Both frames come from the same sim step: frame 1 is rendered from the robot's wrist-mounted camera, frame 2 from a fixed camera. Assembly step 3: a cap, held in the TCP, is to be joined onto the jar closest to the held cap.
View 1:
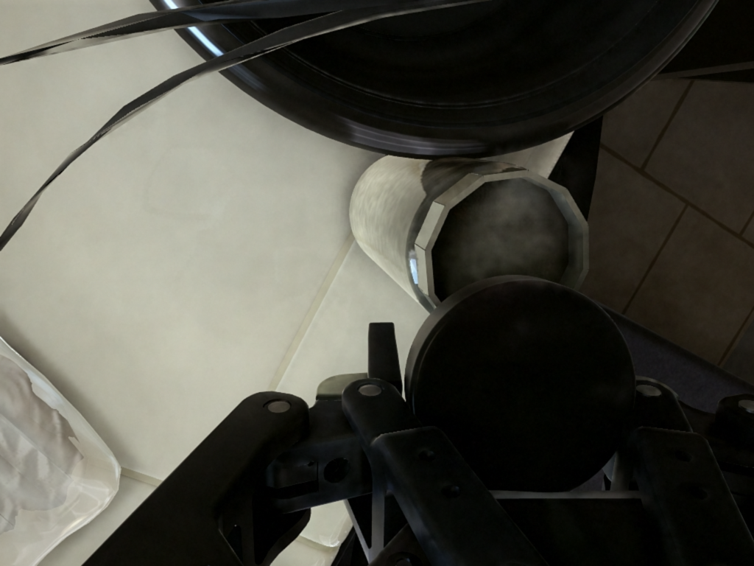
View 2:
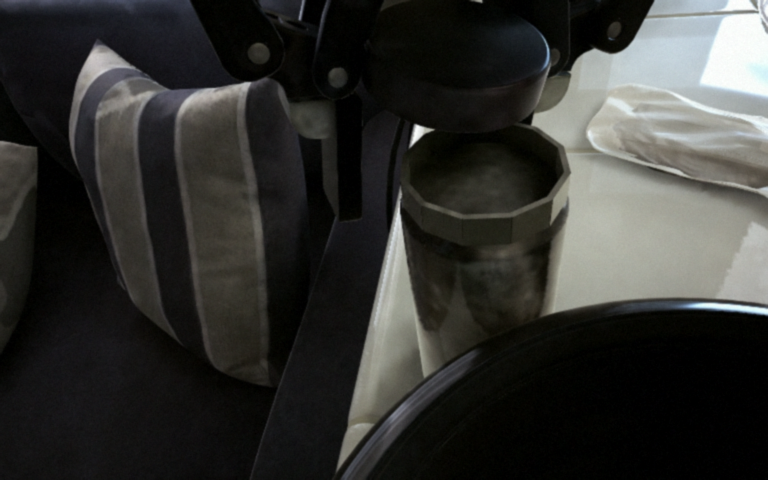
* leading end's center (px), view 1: (509, 380)
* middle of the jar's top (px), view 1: (509, 259)
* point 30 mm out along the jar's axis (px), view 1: (584, 296)
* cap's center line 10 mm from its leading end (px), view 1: (523, 394)
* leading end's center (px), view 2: (450, 79)
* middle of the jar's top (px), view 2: (482, 163)
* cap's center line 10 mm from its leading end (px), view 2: (457, 41)
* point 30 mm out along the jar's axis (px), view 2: (482, 36)
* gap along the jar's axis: 9.6 mm
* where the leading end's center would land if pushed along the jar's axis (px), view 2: (451, 113)
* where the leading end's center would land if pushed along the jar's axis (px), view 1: (491, 363)

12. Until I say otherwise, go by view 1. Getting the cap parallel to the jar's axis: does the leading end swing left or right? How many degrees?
left, 9°

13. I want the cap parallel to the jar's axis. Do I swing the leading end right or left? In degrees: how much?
left, 9°

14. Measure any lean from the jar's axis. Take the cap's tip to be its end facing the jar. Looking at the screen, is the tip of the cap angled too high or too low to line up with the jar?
Too low

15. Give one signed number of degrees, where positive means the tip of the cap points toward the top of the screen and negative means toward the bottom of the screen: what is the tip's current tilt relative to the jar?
-7

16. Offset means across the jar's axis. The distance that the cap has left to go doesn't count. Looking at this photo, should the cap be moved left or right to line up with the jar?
It should be moved right.

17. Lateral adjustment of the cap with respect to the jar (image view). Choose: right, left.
Right

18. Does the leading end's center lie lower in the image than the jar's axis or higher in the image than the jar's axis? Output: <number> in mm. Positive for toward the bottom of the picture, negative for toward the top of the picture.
+23.6

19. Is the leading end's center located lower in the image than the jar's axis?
yes
